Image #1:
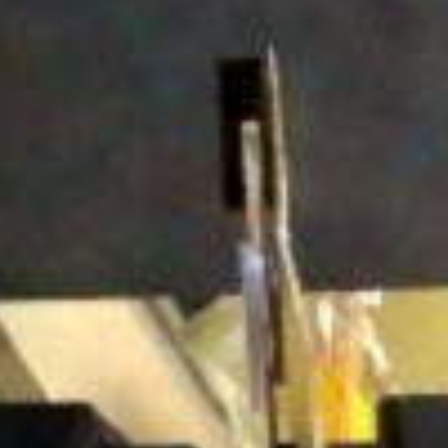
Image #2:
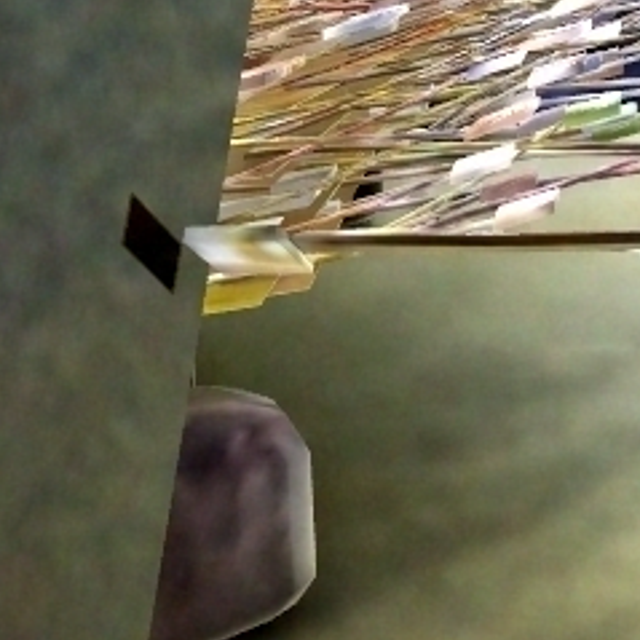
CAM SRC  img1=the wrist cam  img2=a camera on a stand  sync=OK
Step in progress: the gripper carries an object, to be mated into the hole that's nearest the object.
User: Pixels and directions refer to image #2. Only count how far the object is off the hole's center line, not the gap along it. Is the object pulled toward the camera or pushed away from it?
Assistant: pushed
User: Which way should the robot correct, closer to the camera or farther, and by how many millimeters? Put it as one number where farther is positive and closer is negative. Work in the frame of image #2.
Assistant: -2.0 mm
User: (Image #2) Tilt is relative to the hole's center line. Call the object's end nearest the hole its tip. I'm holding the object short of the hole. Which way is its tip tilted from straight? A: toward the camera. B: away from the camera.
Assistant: B
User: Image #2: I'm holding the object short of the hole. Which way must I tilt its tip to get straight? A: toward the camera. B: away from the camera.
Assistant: A
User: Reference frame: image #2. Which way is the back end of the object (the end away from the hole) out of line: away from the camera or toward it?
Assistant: Toward it
